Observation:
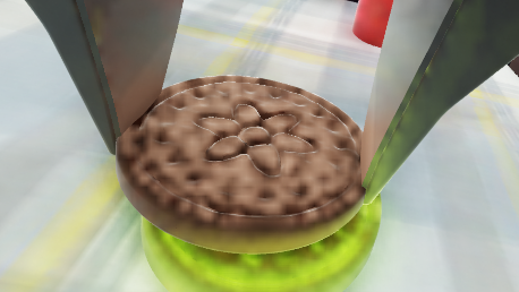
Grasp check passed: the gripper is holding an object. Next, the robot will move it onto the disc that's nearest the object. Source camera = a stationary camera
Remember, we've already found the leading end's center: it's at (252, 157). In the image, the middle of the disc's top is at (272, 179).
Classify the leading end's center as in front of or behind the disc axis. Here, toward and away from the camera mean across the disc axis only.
behind

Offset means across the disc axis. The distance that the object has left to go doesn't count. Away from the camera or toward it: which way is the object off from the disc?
away

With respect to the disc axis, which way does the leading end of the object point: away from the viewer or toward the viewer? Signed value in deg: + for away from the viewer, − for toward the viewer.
0

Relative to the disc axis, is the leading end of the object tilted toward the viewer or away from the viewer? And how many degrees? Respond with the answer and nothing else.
0°

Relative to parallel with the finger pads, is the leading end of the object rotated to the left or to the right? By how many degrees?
1° left

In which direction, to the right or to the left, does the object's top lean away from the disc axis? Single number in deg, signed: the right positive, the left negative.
+1
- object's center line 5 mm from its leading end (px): (255, 137)
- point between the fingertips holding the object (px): (246, 153)
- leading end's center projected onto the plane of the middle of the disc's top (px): (251, 163)
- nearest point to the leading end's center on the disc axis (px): (273, 173)
